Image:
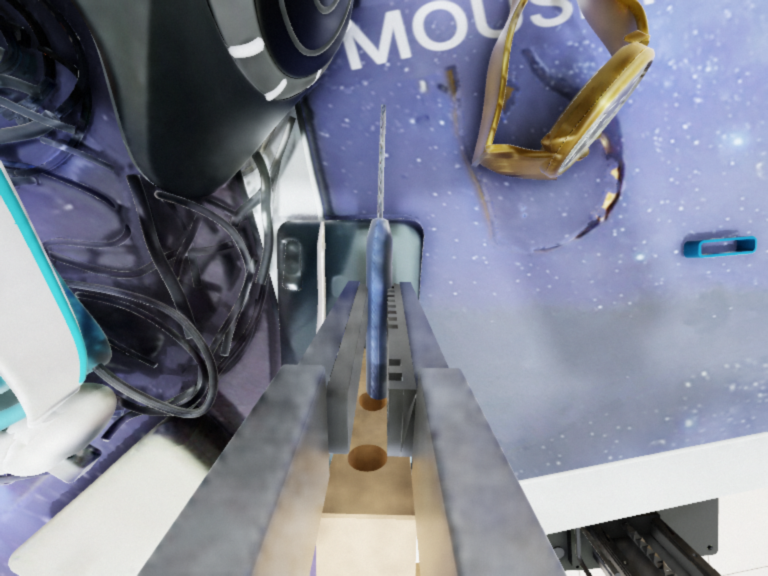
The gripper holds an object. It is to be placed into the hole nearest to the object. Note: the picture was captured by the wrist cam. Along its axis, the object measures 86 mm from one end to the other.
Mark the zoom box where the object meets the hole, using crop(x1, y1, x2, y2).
crop(270, 280, 480, 490)
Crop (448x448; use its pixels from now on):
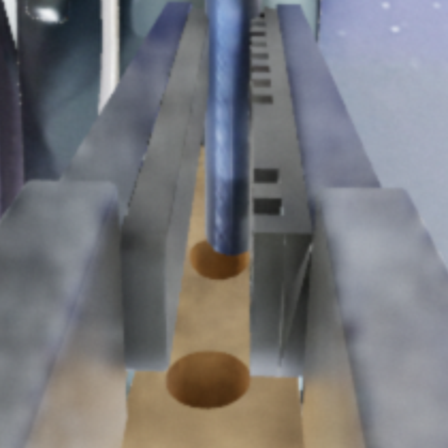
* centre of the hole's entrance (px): [219, 257]
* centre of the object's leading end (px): [232, 237]
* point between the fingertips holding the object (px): [233, 44]
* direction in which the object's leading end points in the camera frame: [-0.01, 0.99, 0.17]
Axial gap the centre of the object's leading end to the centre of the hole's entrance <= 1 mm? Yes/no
no
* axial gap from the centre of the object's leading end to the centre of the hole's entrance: 5.6 mm
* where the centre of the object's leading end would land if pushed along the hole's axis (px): [231, 272]
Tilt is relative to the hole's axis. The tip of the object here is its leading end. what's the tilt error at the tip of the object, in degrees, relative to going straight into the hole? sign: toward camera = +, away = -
-4°
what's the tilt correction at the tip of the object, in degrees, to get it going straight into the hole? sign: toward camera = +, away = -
+4°
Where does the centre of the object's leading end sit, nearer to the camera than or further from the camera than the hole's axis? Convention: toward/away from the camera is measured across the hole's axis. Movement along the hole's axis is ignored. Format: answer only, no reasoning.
nearer
